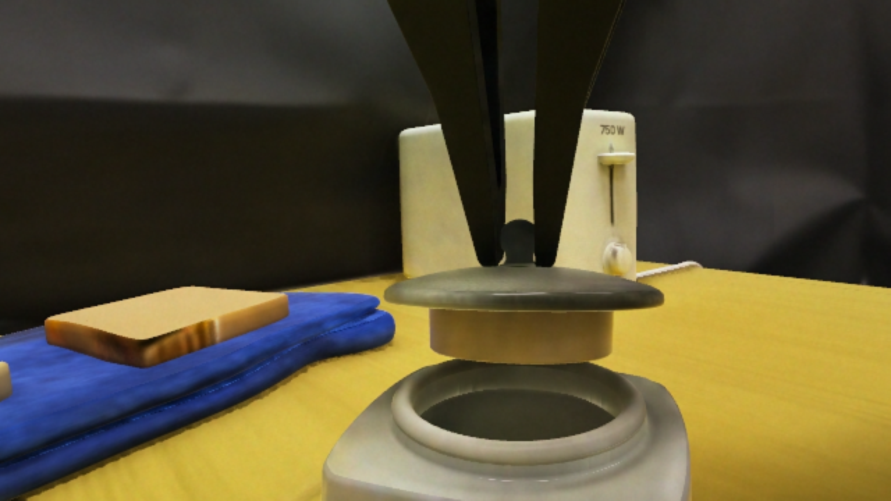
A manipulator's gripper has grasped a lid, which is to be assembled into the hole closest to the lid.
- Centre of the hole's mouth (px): (514, 389)
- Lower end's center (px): (519, 349)
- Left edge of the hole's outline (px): (410, 388)
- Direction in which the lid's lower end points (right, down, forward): [-0.01, 1.00, -0.04]
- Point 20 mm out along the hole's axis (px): (512, 288)
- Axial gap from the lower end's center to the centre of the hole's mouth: 6 mm
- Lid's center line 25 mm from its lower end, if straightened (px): (516, 228)
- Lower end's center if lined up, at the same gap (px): (513, 360)
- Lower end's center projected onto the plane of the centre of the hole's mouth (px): (519, 377)
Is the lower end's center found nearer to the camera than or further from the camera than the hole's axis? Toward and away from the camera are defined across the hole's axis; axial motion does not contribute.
Further
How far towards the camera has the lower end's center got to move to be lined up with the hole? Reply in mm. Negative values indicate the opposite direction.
6
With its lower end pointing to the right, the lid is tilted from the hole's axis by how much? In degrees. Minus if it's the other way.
-1
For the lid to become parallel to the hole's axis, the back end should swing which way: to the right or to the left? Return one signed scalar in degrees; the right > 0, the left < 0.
-1
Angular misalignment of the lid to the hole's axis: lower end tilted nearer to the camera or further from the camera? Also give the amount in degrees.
Nearer, 10°
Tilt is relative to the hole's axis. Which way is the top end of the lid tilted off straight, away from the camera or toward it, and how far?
Away from the camera, 10 degrees
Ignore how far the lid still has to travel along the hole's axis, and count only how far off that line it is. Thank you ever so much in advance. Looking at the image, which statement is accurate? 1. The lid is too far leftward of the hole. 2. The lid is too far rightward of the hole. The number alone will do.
2
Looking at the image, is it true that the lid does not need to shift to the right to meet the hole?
Yes
